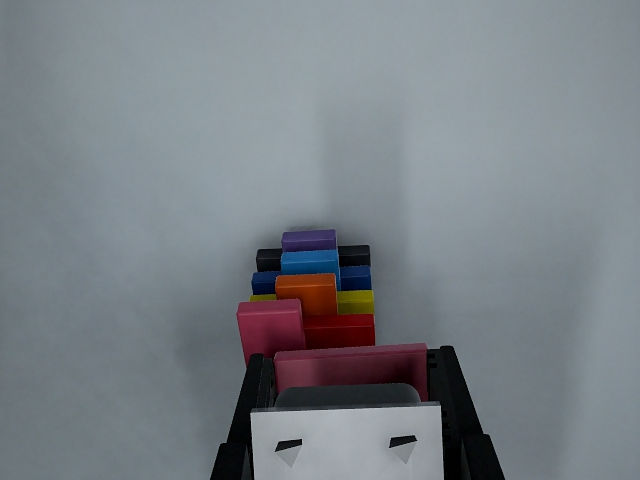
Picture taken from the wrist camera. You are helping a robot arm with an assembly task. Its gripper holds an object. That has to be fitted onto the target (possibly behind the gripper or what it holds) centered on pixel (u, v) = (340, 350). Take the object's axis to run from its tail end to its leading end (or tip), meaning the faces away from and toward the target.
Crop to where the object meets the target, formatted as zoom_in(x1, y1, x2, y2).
zoom_in(240, 210, 450, 420)
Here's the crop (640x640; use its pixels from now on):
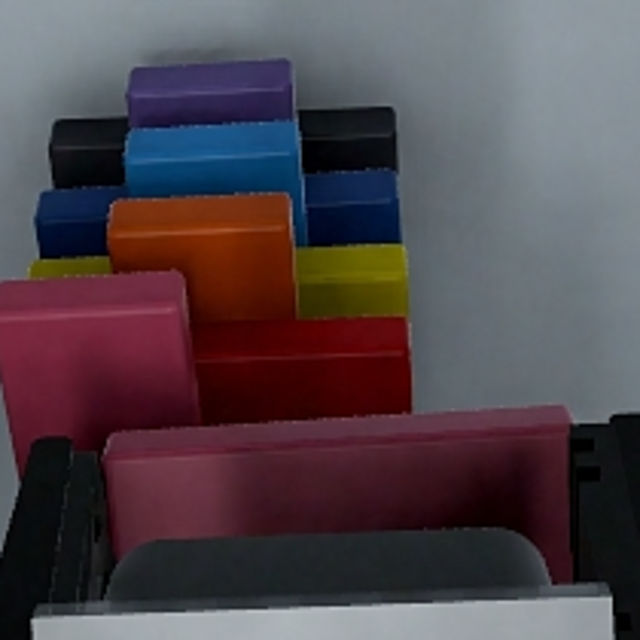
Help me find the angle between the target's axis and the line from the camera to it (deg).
40 degrees
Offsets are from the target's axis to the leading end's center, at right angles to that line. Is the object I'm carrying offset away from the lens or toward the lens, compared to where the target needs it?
It's offset toward the lens.
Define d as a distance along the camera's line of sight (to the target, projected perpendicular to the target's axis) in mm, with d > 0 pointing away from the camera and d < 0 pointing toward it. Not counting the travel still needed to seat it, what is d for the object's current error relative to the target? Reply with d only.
-11.7
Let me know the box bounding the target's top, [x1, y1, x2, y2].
[193, 348, 417, 500]
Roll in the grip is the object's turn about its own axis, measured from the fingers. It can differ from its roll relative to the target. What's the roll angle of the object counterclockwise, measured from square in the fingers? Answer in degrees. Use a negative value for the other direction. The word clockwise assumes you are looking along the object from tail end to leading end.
1
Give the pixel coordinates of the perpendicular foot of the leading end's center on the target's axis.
(307, 606)
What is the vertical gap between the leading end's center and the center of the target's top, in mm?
26.8 mm
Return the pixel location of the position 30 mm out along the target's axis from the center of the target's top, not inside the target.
(307, 630)
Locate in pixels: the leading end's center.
(344, 514)
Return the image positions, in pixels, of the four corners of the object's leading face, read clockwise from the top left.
(107, 429), (569, 400), (580, 598), (126, 624)
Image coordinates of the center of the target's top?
(307, 426)
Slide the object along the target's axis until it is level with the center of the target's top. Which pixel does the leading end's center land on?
(341, 339)
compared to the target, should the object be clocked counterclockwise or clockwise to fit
clockwise
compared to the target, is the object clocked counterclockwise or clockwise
counterclockwise
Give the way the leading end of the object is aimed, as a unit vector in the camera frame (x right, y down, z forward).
[0.04, -0.19, 0.98]
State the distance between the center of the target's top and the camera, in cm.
23.1 cm
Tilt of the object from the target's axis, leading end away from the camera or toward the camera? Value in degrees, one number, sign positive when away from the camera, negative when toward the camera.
19
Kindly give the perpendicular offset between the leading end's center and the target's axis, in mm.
12.2 mm
